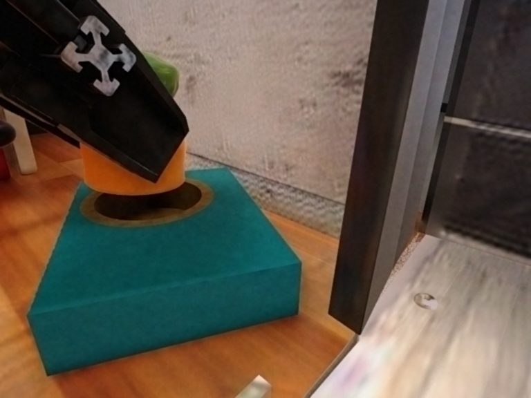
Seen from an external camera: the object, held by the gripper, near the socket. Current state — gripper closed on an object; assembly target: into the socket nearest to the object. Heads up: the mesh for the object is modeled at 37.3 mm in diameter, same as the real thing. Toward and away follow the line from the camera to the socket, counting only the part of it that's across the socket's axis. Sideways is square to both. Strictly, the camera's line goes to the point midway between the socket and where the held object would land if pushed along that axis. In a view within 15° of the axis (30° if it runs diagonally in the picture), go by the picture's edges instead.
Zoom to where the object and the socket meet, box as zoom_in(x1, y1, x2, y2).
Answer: zoom_in(50, 90, 260, 300)
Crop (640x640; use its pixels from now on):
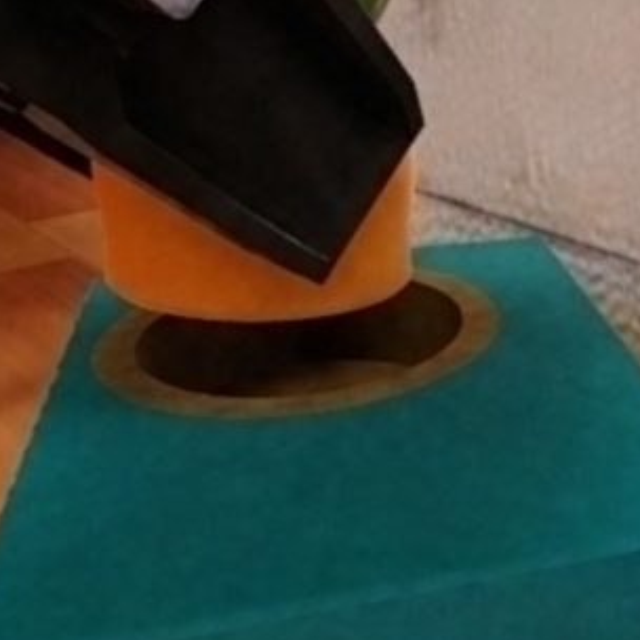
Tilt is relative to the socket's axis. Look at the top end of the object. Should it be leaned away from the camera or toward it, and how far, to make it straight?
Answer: Toward the camera, 2 degrees
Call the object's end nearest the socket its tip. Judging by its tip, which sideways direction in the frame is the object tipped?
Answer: Left
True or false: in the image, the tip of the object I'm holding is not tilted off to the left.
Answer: False
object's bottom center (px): x=265, y=275
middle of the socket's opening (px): x=305, y=326
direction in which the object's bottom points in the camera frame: [-0.09, 0.94, 0.34]
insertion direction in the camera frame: [-0.02, 0.92, 0.40]
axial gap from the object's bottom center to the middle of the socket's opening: 8.0 mm
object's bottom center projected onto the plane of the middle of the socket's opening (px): x=274, y=331
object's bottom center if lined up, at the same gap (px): x=298, y=270
